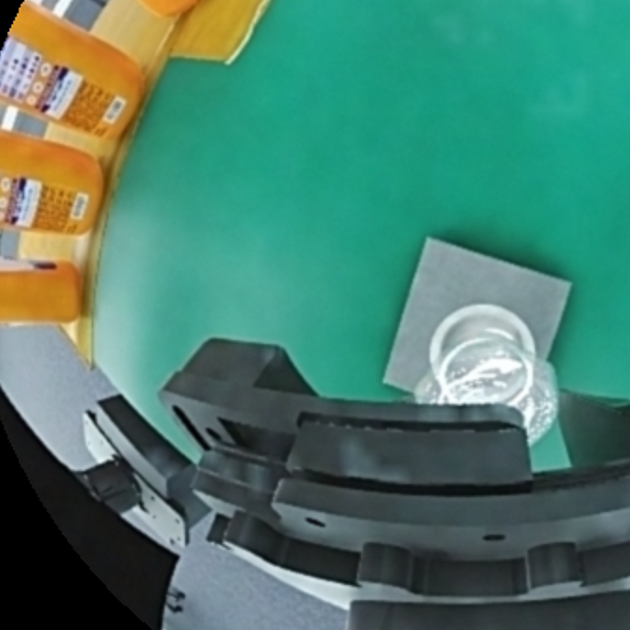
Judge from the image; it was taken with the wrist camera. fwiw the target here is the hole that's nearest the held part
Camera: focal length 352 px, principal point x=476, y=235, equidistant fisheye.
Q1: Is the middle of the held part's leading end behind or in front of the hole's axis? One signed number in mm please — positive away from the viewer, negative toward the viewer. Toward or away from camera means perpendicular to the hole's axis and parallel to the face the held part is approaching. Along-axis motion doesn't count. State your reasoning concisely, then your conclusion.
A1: Leading end at x=485, y=363, hole at x=482, y=356
Gap along the axis ≈ 6.4 mm
Pushed straight in, it lands at x=485, y=360
Its miss has a component of 3.7 px away from the viewer
Scale that way ≈ 1.72 px/mm
Offset = 3.7 / 1.72 = 2.2 mm
=> 2.2
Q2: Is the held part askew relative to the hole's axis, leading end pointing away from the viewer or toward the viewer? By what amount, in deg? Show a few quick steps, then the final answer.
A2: If it were straight, the held part would be seen about 16° from end-on
It's seen about 33° from end-on
Its rear end leans 33 - 16 = 17° away from the viewer, so its leading end points toward the viewer
=> 17° toward
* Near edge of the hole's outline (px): x=480, y=312
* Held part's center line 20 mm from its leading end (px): x=486, y=384
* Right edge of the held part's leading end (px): x=524, y=360
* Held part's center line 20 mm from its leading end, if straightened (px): x=485, y=374
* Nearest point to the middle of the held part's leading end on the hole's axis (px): x=482, y=359
